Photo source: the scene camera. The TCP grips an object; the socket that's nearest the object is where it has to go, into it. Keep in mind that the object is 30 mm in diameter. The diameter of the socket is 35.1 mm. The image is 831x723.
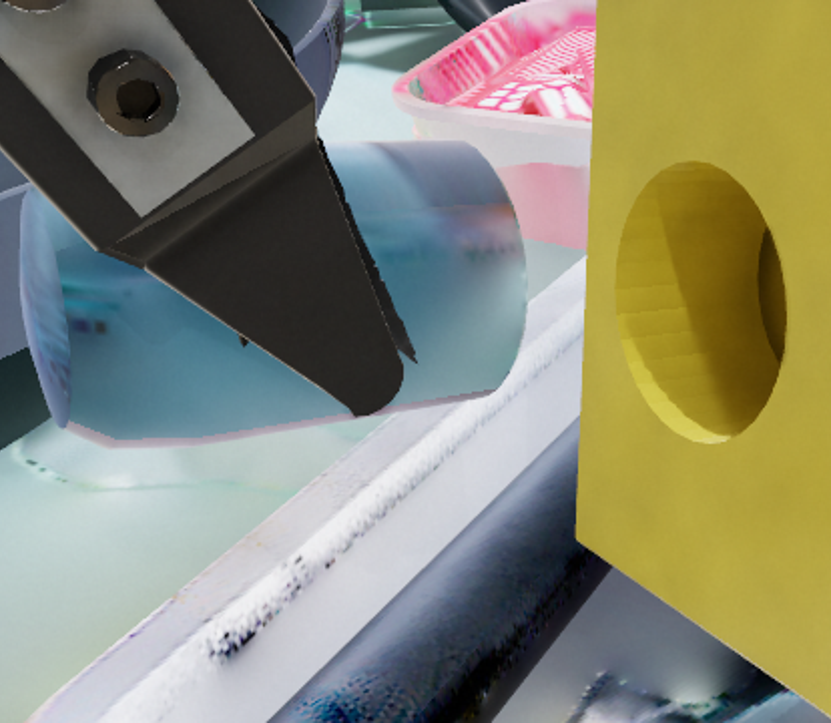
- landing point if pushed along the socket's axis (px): [657, 256]
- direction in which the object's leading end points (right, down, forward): [0.81, -0.13, 0.57]
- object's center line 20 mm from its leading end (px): [296, 286]
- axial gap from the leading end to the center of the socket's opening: 27 mm

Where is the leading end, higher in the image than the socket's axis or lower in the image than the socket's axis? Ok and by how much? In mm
higher, 6 mm

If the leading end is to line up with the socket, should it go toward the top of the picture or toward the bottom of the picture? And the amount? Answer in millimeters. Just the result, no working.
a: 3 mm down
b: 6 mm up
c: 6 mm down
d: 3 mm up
c
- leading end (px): [465, 270]
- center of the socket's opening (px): [692, 303]

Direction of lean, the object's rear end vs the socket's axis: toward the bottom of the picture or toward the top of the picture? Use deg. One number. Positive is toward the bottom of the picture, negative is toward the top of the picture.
1

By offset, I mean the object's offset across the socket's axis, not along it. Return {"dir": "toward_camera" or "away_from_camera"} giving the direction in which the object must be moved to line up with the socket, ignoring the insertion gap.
{"dir": "toward_camera"}

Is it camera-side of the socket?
No.
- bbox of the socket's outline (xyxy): [615, 161, 786, 442]
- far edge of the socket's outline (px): [615, 308]
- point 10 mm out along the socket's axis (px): [626, 310]
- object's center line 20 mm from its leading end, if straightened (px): [295, 282]
